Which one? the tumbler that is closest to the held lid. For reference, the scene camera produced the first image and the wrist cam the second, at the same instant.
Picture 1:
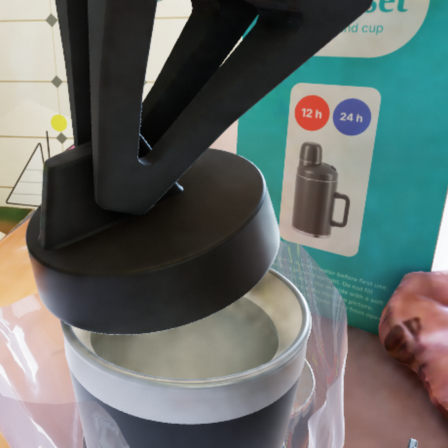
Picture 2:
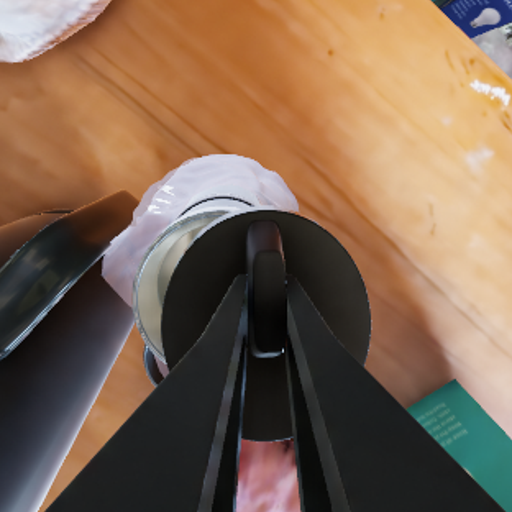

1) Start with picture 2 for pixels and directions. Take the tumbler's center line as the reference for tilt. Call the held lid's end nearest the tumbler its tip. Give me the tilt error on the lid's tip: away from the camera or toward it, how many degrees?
Away from the camera, 14°
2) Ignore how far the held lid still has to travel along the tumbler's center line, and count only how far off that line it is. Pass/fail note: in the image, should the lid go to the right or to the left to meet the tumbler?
To the left
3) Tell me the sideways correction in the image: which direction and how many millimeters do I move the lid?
Left, 17.5 mm
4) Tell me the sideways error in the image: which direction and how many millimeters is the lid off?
Right, 17.5 mm
